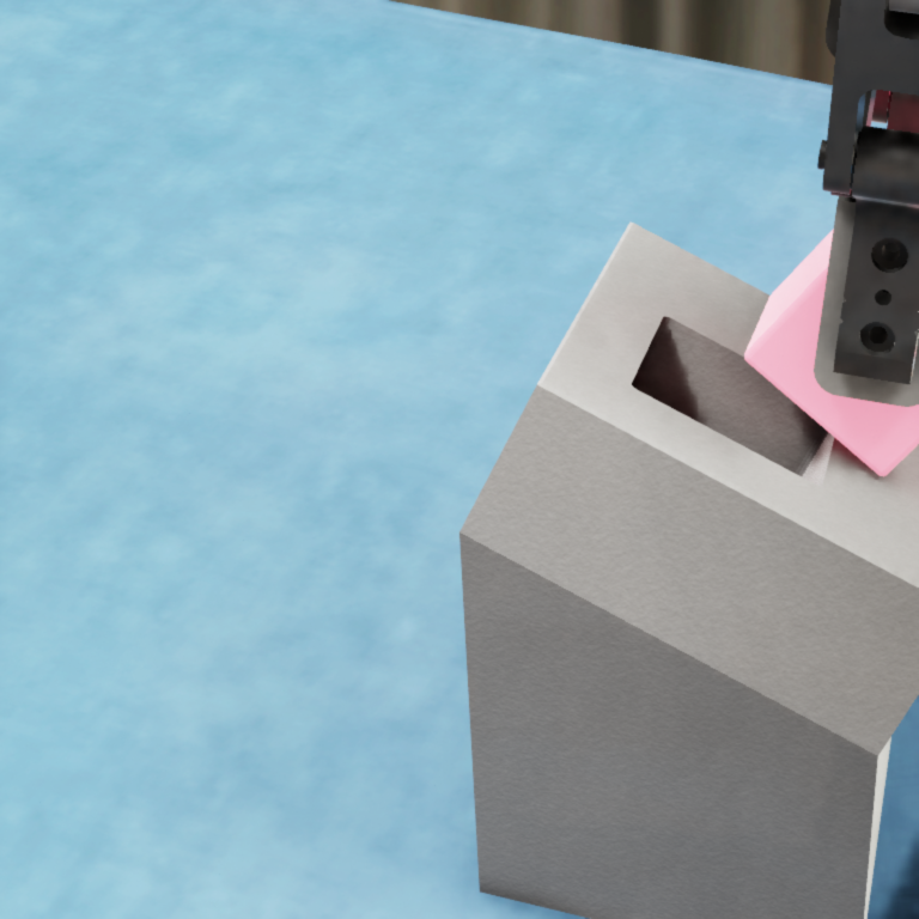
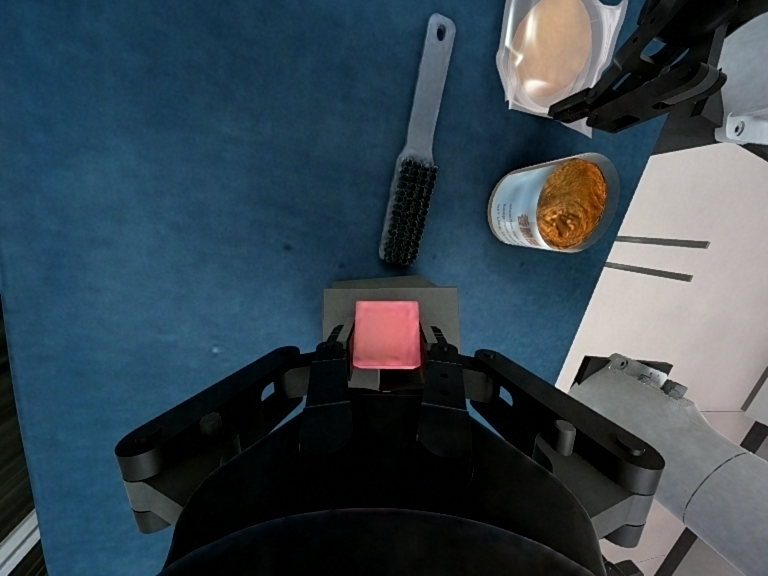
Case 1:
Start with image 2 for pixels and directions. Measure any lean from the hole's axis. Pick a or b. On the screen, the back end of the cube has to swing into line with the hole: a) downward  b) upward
a
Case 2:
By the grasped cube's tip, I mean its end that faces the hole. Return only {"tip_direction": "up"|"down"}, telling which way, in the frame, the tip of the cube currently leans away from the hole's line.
{"tip_direction": "down"}
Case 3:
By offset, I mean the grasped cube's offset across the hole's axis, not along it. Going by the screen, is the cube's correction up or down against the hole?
The correction is down on the screen.
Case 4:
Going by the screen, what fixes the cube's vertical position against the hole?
Bring it lower
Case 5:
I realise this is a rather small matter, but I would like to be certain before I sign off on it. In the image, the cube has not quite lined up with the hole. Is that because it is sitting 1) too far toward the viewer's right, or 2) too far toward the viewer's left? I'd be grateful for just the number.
2
